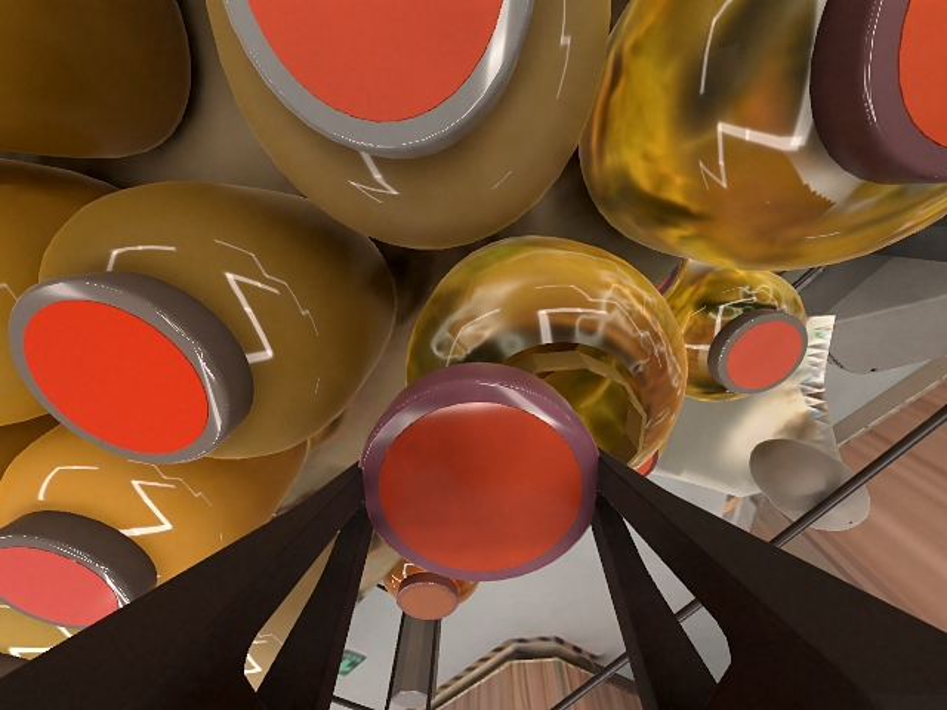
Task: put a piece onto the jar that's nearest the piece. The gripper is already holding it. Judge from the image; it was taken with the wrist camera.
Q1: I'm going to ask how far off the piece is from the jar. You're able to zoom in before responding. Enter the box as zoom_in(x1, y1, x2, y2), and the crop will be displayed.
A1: zoom_in(150, 140, 720, 710)
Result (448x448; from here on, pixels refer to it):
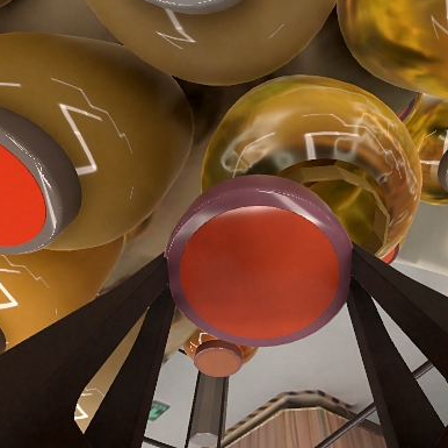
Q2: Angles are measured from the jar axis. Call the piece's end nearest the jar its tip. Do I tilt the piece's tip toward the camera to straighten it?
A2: Yes.
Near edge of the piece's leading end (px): (240, 175)
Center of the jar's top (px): (322, 235)
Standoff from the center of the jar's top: 11.6 mm
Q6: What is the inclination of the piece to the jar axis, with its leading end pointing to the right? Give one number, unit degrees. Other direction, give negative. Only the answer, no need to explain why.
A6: -1
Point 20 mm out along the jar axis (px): (334, 268)
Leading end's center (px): (258, 253)
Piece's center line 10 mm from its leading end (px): (259, 269)
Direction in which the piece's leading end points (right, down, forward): [0.01, -0.29, 0.96]
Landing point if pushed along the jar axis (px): (258, 236)
